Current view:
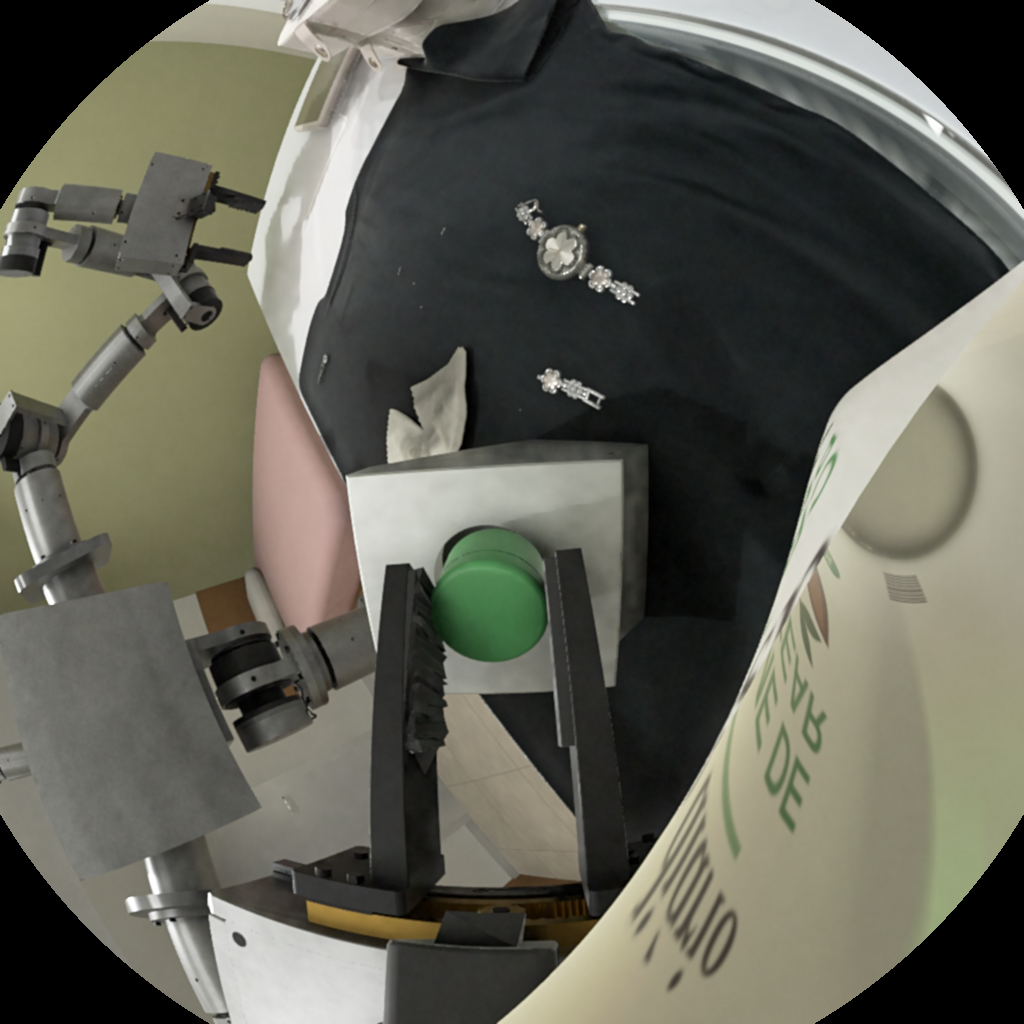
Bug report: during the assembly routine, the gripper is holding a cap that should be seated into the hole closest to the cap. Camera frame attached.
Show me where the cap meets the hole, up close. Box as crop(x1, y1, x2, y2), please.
crop(410, 450, 640, 680)
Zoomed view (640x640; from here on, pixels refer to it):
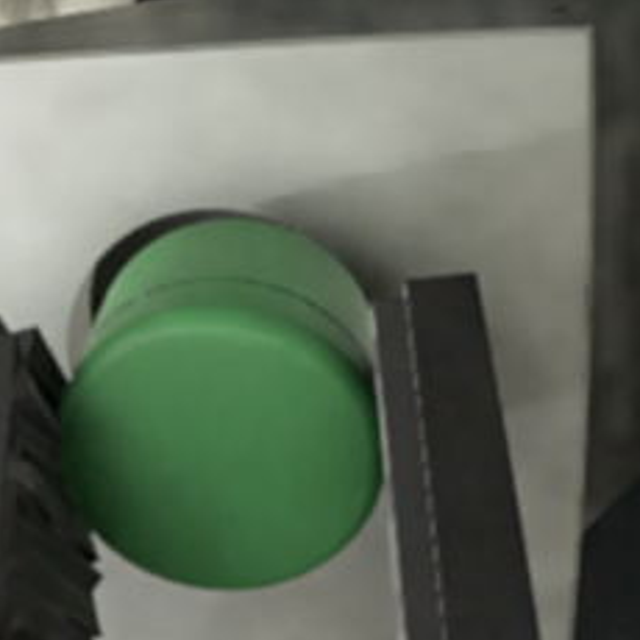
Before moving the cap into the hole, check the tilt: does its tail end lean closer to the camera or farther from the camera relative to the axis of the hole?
farther
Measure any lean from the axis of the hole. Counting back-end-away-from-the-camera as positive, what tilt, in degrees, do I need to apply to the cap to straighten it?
-3 degrees
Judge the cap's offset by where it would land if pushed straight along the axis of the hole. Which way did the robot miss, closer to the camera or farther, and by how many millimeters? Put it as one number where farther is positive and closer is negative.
-2 mm
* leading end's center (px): (236, 350)
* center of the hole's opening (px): (215, 353)
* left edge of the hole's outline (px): (67, 327)
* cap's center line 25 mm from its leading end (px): (219, 462)
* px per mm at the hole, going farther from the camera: 7.8
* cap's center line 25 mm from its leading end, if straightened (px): (222, 449)
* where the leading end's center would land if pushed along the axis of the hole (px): (237, 340)
